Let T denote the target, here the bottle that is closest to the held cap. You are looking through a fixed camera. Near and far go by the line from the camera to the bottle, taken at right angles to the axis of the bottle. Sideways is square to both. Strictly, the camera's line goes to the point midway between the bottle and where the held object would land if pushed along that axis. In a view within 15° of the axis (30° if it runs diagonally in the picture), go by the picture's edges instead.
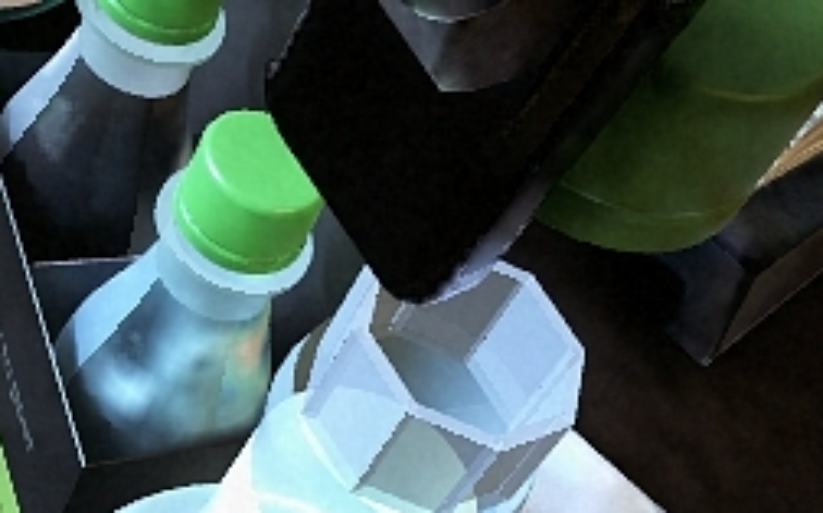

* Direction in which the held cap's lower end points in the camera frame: [-0.33, 0.43, 0.84]
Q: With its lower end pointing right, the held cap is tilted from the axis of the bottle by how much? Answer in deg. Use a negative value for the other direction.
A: 2
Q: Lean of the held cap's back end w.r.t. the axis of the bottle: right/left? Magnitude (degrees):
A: Left, 2 degrees
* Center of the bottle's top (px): (472,340)
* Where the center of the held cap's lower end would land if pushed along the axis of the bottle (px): (477,279)
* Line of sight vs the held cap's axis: 51 degrees
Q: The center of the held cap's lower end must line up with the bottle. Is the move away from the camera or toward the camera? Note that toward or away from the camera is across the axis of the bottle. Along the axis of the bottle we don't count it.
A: Toward
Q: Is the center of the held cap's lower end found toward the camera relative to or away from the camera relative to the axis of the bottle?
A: Away
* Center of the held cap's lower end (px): (591,110)
